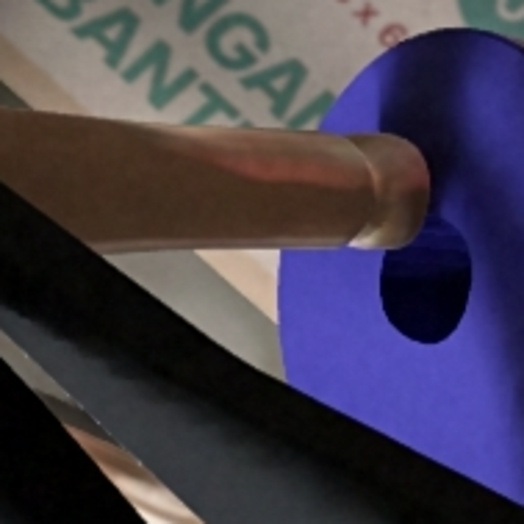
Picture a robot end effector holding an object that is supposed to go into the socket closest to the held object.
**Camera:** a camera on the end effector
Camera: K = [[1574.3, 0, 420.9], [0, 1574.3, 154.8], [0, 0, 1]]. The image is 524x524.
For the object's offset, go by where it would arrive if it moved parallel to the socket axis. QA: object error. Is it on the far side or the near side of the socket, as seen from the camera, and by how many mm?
Far side, 5.3 mm

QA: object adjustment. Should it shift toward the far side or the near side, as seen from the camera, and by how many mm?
Near side, 5.3 mm

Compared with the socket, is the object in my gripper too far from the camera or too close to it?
It's too far from the camera.

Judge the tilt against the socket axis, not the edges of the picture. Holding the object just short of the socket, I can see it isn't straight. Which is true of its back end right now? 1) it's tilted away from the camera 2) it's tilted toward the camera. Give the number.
2

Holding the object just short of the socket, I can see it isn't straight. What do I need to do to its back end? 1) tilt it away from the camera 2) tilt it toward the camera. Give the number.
1

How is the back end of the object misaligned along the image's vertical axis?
Tilted down

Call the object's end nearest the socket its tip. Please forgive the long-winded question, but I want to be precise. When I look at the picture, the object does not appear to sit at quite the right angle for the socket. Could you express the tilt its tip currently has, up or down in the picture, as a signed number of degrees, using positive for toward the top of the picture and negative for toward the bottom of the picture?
+4°

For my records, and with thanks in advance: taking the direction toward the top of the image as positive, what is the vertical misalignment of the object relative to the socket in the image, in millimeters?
+9.9 mm
